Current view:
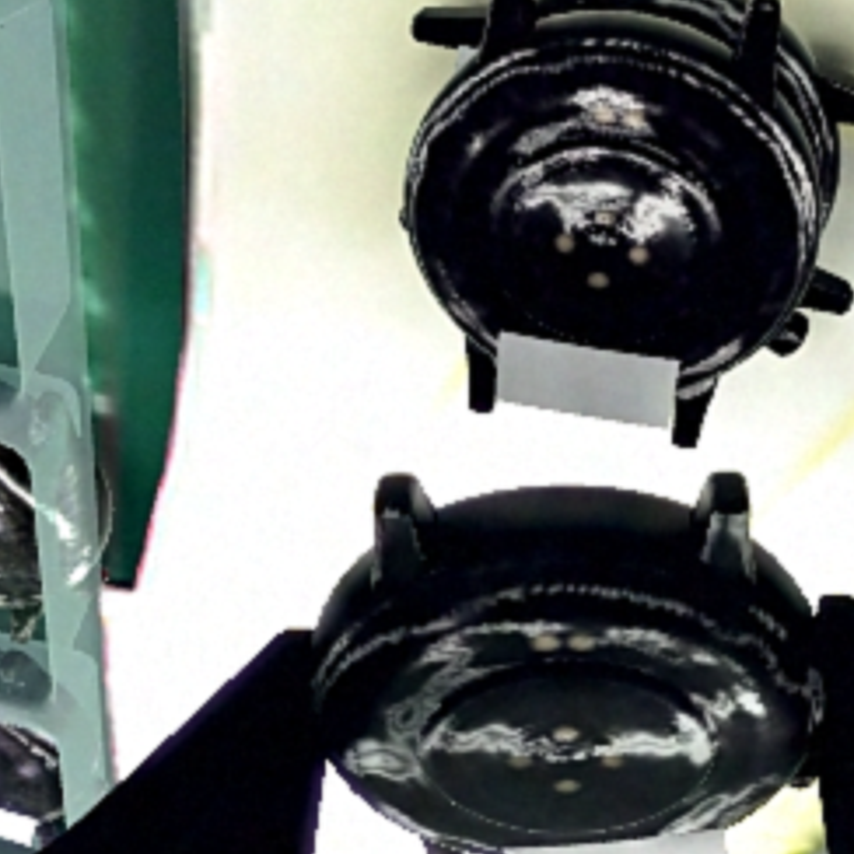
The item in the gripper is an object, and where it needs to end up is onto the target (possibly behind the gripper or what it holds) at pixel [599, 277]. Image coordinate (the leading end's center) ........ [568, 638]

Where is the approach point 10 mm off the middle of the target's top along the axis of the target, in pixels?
[585, 331]
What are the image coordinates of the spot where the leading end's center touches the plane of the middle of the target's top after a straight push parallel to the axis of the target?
[610, 425]
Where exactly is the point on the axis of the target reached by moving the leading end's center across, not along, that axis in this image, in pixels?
[550, 473]
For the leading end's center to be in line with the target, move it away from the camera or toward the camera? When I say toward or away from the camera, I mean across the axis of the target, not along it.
toward
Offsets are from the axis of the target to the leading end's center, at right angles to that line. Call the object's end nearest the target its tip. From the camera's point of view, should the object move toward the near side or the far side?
Toward the near side.
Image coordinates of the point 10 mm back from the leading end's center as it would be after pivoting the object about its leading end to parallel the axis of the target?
[549, 732]
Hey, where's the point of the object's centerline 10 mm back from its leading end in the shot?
[567, 738]
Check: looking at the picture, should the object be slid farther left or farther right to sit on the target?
Farther left
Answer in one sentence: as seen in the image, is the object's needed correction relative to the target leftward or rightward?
Its needed correction is leftward.
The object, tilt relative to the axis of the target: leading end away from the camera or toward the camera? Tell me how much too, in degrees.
toward, 3 degrees
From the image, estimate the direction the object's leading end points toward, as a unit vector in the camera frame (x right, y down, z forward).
[-0.01, -0.59, 0.81]
